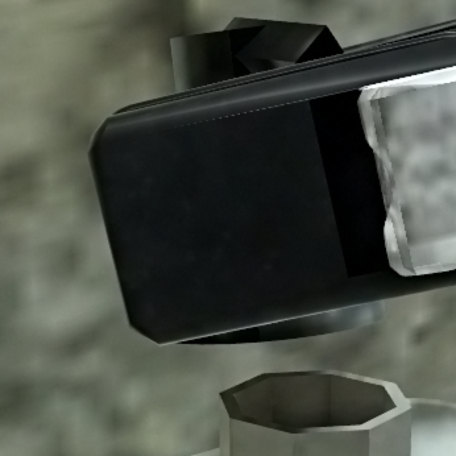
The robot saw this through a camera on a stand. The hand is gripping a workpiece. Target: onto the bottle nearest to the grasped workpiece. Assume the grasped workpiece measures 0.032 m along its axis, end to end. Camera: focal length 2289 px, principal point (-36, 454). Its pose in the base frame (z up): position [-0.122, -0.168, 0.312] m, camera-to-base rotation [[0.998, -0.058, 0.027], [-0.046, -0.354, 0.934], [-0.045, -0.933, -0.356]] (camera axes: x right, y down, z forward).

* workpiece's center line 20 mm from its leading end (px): (245, 133)
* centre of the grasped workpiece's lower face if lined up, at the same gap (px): (314, 330)
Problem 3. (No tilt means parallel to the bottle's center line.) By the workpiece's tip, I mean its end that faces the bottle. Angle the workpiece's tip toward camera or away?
away
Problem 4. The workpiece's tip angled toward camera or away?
toward
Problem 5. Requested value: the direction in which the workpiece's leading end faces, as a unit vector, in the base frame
[0.08, -0.24, -0.97]
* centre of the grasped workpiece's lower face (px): (268, 330)
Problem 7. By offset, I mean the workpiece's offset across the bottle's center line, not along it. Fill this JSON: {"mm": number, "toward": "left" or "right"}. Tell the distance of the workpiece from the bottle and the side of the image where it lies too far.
{"mm": 4.6, "toward": "left"}
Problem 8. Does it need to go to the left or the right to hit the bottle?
right
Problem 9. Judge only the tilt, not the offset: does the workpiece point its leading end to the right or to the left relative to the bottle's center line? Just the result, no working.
right
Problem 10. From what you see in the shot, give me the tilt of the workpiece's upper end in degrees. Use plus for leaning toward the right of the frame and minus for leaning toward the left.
-7°
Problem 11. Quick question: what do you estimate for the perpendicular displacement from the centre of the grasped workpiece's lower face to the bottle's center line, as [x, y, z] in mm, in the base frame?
[4.5, -0.8, 0.0]
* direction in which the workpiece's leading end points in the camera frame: [0.14, 0.98, 0.13]
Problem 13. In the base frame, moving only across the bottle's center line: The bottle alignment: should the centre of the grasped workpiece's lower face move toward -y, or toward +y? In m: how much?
0.0008 m -y
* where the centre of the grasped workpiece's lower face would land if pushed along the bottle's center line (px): (268, 400)
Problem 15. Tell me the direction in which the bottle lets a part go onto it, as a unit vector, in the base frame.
[0.00, 0.00, -1.00]
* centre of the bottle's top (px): (313, 400)
